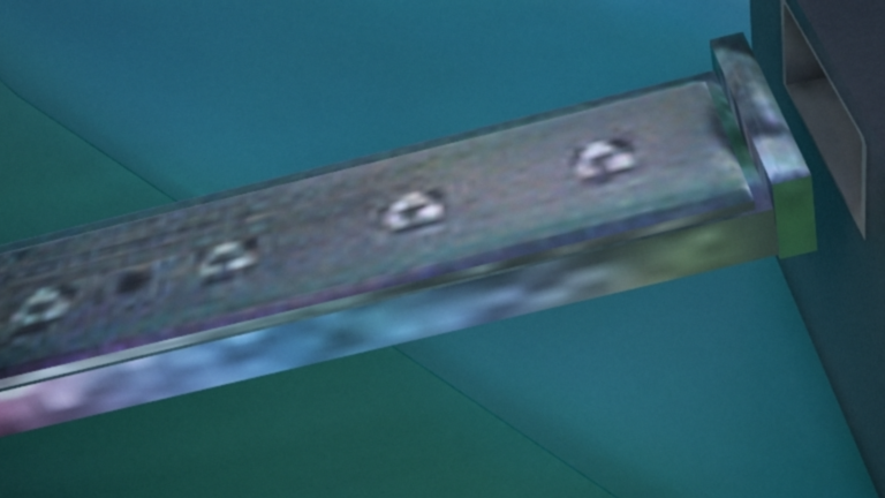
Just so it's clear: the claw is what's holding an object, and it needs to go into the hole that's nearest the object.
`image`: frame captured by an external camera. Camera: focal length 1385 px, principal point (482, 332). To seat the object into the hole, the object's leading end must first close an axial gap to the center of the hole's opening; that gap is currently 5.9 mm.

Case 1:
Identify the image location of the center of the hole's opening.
(820, 109)

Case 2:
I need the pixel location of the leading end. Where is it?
(778, 133)

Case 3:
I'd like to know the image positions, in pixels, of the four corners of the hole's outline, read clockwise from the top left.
(783, 1), (862, 138), (861, 229), (786, 85)

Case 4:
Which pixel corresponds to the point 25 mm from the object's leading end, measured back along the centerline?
(615, 173)

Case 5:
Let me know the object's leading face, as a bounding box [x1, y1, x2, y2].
[742, 28, 817, 250]

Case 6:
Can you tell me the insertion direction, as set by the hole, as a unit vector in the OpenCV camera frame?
[0.98, -0.18, -0.04]

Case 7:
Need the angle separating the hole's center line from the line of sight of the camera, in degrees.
77°

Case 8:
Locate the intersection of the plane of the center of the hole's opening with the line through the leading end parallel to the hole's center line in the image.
(817, 126)

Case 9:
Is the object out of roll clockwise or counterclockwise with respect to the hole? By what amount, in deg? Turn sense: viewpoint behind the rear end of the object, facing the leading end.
clockwise, 2°

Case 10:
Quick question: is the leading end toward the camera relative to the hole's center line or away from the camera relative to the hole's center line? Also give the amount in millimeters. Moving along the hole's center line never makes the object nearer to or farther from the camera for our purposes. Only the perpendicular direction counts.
away, 4 mm

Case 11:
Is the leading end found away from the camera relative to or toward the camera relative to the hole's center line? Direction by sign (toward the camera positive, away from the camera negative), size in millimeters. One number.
-4

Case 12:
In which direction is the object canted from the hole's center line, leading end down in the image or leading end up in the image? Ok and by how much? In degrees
up, 3°

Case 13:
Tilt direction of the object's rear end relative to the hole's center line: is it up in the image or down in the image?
down

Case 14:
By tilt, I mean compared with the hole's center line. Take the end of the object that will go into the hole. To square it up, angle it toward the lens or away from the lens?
Away from the lens

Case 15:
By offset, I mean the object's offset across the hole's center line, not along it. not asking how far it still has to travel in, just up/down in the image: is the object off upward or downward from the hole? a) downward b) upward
a
